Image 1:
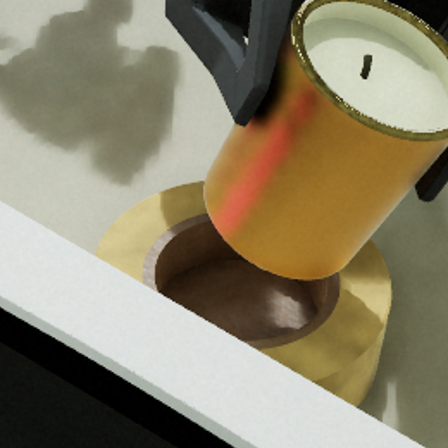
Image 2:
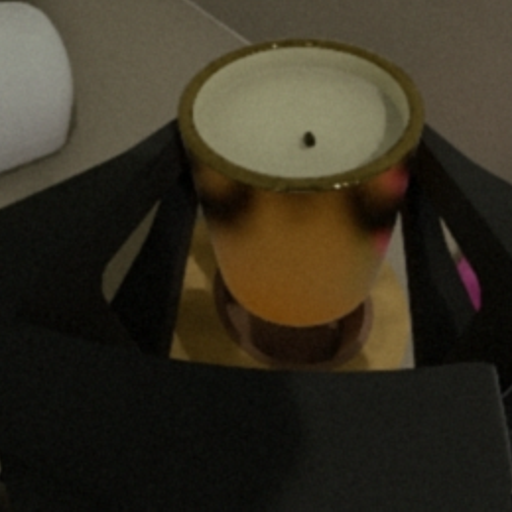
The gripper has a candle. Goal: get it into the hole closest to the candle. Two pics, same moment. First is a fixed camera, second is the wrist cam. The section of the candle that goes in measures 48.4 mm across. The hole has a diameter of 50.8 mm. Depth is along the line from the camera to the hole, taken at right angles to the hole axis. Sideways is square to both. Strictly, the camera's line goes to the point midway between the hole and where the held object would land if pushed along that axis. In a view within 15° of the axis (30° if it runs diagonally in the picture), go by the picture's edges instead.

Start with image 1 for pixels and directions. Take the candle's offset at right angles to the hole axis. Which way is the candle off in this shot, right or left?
It's off to the right.
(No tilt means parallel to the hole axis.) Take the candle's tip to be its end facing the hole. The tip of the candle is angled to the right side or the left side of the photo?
It is angled to the left side.
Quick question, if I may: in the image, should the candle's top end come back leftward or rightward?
It should come back 20° leftward.
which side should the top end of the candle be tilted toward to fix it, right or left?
left
